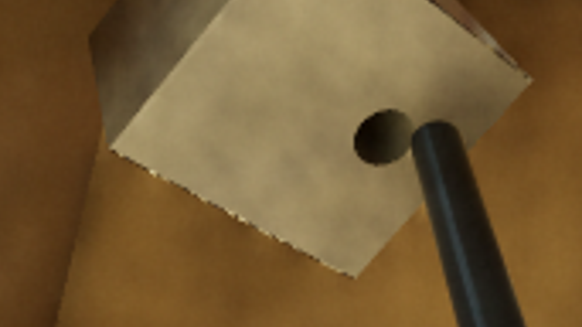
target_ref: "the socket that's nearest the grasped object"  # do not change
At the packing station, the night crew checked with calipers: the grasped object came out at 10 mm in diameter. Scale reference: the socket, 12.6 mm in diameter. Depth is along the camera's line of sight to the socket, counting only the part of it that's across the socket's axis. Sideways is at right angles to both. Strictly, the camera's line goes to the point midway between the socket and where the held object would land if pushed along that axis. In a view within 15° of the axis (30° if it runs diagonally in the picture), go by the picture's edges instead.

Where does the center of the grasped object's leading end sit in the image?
[433, 135]
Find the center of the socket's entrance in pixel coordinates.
[384, 137]
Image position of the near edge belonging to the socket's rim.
[369, 115]
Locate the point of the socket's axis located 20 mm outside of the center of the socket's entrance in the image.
[419, 193]
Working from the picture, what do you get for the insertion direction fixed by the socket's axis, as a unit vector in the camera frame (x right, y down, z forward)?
[-0.34, -0.49, 0.81]
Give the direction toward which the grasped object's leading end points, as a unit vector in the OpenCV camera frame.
[-0.16, -0.57, 0.81]
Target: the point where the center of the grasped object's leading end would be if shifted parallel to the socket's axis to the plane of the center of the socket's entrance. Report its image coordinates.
[419, 115]
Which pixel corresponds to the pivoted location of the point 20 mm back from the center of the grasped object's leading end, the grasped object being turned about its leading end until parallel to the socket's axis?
[474, 192]
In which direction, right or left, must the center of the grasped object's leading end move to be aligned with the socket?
Left
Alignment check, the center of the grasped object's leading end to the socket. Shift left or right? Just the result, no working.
Left
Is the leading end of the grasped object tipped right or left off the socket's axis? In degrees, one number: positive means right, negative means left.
+11
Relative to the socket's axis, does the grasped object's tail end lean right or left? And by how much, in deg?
11° left
